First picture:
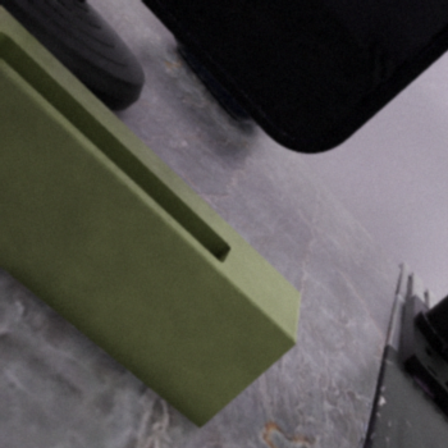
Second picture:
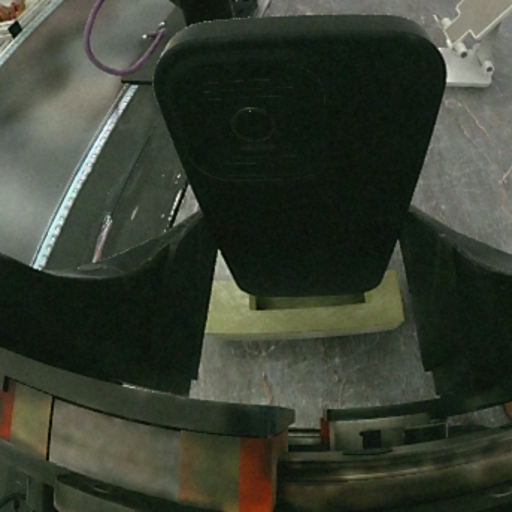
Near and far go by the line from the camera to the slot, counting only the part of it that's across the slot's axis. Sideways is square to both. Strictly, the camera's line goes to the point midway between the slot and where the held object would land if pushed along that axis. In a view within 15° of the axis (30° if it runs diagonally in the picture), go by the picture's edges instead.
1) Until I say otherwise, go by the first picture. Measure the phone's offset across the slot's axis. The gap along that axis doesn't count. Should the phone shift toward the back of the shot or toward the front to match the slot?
Toward the front
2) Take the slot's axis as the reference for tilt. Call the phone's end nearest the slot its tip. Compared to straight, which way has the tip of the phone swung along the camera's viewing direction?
Away from the camera
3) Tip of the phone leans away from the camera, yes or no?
Yes
